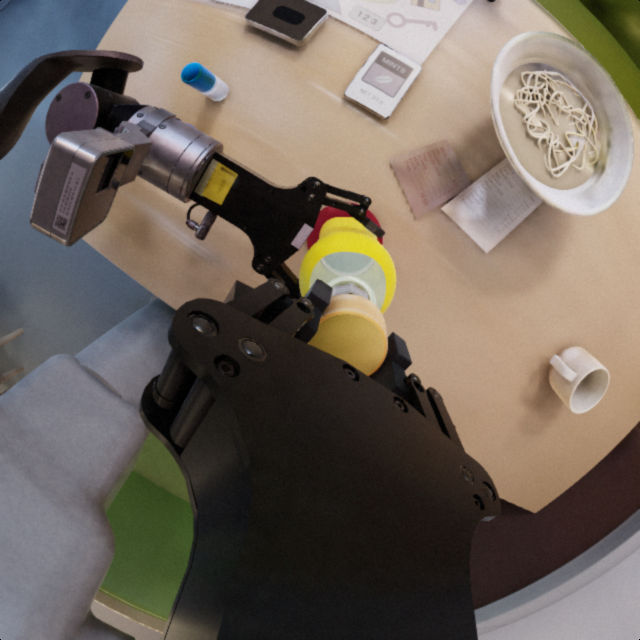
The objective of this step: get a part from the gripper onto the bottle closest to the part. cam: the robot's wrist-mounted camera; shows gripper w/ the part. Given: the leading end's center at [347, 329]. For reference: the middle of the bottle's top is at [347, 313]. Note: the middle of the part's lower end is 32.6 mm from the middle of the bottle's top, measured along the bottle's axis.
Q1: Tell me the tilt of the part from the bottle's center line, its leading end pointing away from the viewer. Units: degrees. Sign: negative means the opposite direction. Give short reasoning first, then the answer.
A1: Leading end at [347, 329]
10 mm back along its center line: [346, 341]
If it were straight, that would be at [347, 340]
The difference has a component of 0.3 px away from the viewer
At about 2.34 px/mm, that's 0.3 / 2.34 = 0.1 mm
Its tail end leans asin(0.1 / 10) = 1° that way, so its leading end points toward the viewer
Answer: -1
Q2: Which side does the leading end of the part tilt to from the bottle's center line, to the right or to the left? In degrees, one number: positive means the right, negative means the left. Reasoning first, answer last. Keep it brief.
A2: Leading end at [347, 329]
10 mm back along its center line: [346, 341]
If it were straight, that would be at [347, 340]
The difference has a component of 0.2 px to the left
At about 2.62 px/mm, that's 0.2 / 2.62 = 0.1 mm
Its tail end leans asin(0.1 / 10) = 1° that way, so its leading end points to the right
Answer: 1
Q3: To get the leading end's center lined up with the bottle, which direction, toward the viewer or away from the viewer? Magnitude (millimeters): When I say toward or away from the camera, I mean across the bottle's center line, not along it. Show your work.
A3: Leading end at [347, 329], bottle at [347, 313]
Gap along the axis ≈ 32.6 mm
Pushed straight on, it lands at [347, 302]
Its miss has a component of 11.1 px toward the viewer
Scale that way ≈ 1.83 px/mm
Offset = 11.1 / 1.83 = 6.1 mm
Answer: Away, 6.1 mm
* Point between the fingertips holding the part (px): [349, 331]
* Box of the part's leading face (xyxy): [309, 293, 385, 362]
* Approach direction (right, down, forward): [0.09, -0.39, 0.92]
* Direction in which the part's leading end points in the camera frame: [0.09, -0.40, 0.91]
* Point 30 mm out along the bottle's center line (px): [346, 340]
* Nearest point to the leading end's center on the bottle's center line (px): [346, 342]
